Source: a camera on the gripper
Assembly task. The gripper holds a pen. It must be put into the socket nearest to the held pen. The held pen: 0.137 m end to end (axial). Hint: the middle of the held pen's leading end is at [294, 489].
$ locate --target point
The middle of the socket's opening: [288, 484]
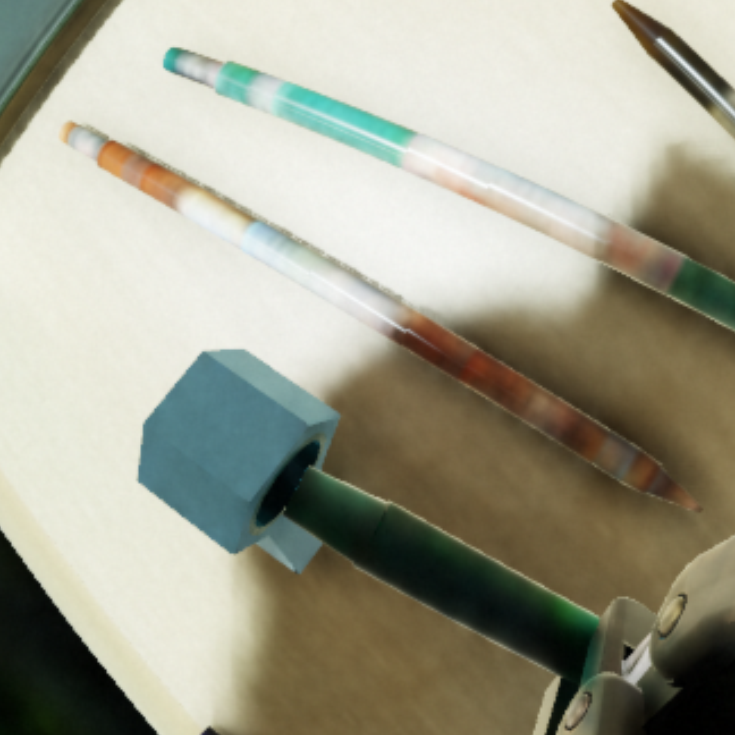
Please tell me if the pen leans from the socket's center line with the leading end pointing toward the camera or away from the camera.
toward

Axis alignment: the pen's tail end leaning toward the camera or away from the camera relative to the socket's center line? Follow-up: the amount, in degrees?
away, 13 degrees

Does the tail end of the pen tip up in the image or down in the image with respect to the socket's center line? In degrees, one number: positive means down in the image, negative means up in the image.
-6
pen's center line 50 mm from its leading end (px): [561, 637]
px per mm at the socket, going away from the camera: 1.5
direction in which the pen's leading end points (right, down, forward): [-0.87, -0.50, -0.02]
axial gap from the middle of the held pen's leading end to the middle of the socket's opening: 2 mm
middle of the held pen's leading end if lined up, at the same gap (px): [297, 490]
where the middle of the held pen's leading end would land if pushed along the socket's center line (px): [285, 483]
